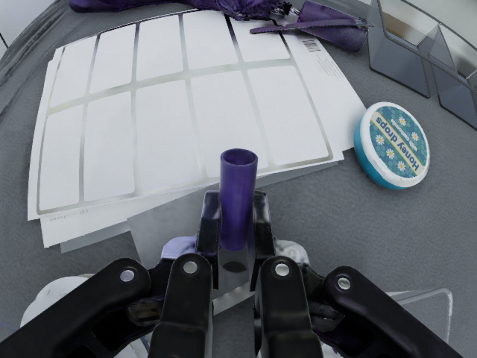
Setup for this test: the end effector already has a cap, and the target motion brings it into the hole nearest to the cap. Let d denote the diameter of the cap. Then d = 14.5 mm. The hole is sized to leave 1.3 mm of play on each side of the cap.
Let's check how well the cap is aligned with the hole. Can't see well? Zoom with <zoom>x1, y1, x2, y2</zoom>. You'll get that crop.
<zoom>150, 80, 350, 280</zoom>
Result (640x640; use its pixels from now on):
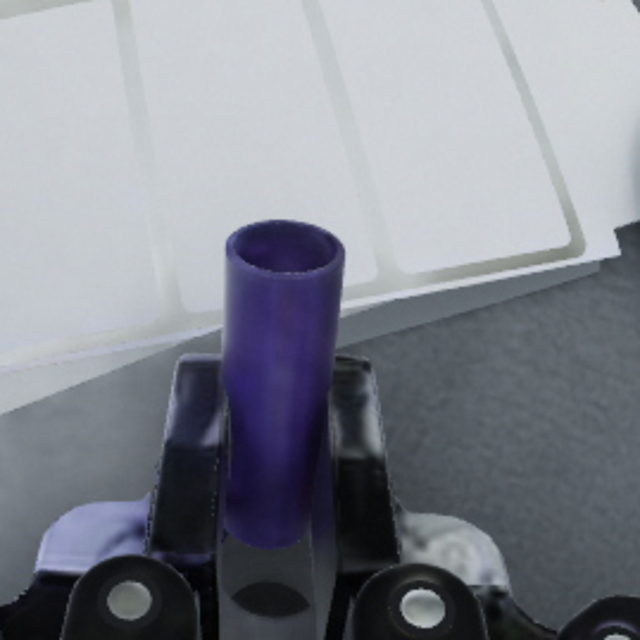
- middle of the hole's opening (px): (274, 564)
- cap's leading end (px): (267, 513)
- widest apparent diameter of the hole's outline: 114 px
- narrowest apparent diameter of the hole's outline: 103 px
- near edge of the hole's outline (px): (270, 617)
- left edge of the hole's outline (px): (217, 559)
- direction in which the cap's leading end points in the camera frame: [-0.06, 0.83, 0.55]
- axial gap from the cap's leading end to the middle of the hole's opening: 3.1 mm
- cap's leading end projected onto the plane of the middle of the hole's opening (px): (266, 522)
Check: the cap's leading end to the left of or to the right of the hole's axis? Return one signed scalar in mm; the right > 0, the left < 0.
-1.7
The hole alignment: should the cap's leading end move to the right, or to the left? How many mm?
1.7 mm right
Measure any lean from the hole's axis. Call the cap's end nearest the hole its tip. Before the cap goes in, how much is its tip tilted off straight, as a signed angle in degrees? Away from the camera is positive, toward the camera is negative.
-14°
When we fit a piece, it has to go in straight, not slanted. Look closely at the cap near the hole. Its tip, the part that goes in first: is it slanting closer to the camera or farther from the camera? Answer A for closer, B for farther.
A
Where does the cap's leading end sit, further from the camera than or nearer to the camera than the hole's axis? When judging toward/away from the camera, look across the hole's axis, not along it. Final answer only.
further
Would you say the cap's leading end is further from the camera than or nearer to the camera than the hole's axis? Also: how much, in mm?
6.9 mm further
